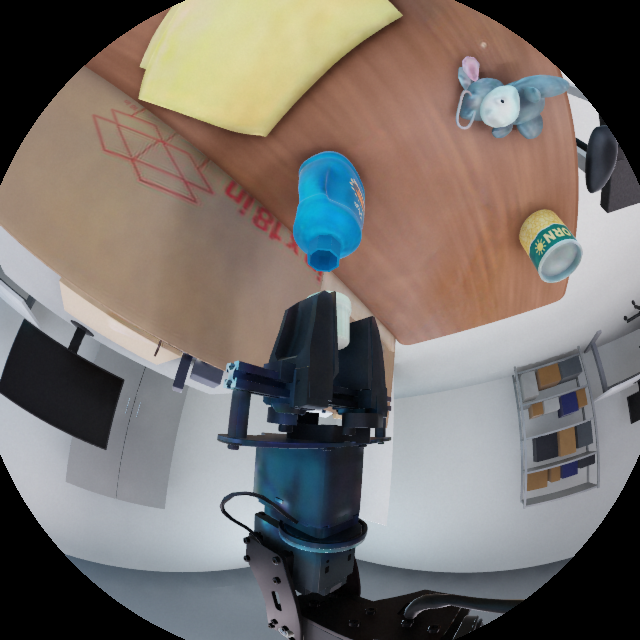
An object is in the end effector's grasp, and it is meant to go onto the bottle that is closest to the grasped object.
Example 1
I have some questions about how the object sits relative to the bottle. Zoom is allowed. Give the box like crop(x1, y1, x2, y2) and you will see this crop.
crop(260, 230, 370, 340)
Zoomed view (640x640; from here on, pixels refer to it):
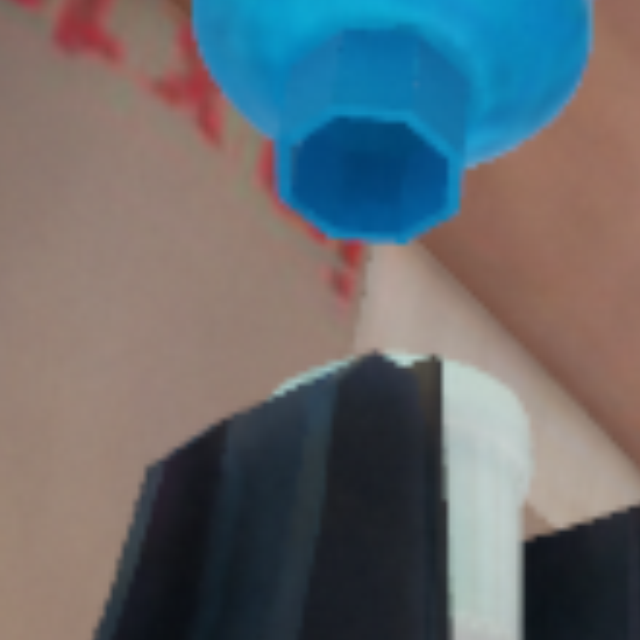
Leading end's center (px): (390, 430)
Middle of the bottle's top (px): (369, 177)
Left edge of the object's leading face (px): (250, 429)
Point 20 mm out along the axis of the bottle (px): (349, 323)
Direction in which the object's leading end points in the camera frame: [-0.02, -0.87, 0.49]

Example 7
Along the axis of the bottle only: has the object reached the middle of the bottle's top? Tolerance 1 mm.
No
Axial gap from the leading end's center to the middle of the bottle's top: 28.9 mm
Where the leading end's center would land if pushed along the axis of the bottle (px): (413, 211)

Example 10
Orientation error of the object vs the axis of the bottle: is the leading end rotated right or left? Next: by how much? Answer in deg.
Left, 7°

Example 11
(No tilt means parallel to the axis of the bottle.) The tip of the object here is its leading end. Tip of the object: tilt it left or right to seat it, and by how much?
Right by 7°

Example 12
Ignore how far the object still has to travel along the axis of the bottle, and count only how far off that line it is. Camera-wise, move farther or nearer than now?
Nearer

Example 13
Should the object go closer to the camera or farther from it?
Closer

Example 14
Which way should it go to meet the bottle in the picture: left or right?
Left

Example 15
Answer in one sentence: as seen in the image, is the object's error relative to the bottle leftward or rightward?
Its error is rightward.
